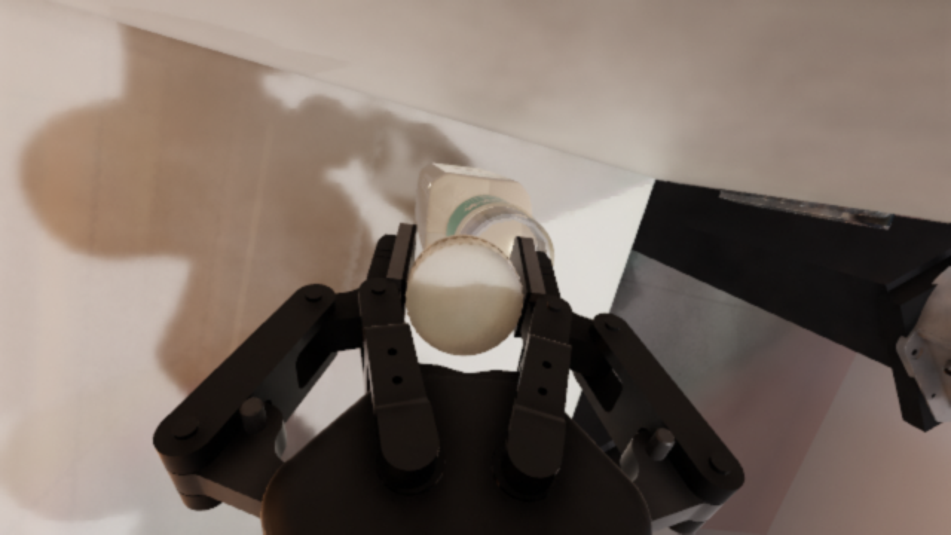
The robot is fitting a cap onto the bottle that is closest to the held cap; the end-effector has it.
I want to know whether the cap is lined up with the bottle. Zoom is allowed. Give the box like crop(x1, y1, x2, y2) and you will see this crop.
crop(290, 160, 650, 520)
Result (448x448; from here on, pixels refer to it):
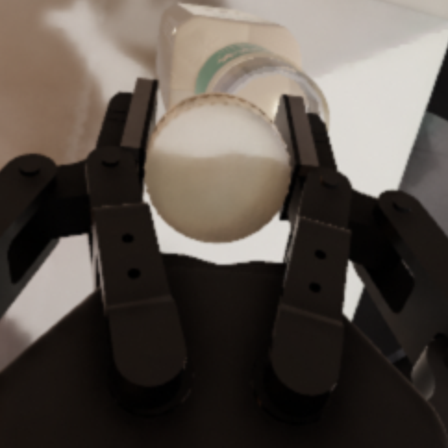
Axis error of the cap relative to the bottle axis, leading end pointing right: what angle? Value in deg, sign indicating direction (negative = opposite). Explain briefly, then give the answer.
Leading end at [215, 159]
10 mm back along its center line: [217, 167]
If it were straight, that would be at [220, 170]
The difference has a component of 3.3 px left
At about 3.48 px/mm, that's 3.3 / 3.48 = 0.9 mm
Its tail end leans asin(0.9 / 10) = 5° that way, so its leading end points right
Final answer: +5
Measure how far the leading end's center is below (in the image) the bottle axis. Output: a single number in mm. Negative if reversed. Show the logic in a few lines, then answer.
Leading end at [215, 159], bottle at [273, 124]
Gap along the axis ≈ 13.6 mm
Pushed straight on, it lands at [209, 146]
Its miss has a component of 19.5 px down in the image
Scale that way ≈ 2.95 px/mm
Offset = 19.5 / 2.95 = 6.6 mm
Final answer: +6.6
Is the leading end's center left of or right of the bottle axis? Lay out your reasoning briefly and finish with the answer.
Leading end at [215, 159], bottle at [273, 124]
Gap along the axis ≈ 13.6 mm
Pushed straight on, it lands at [209, 146]
Its miss has a component of 63.9 px left
Scale that way ≈ 3.02 px/mm
Offset = 63.9 / 3.02 = 21.2 mm
Final answer: left
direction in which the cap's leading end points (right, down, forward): [-0.07, -0.18, 0.98]
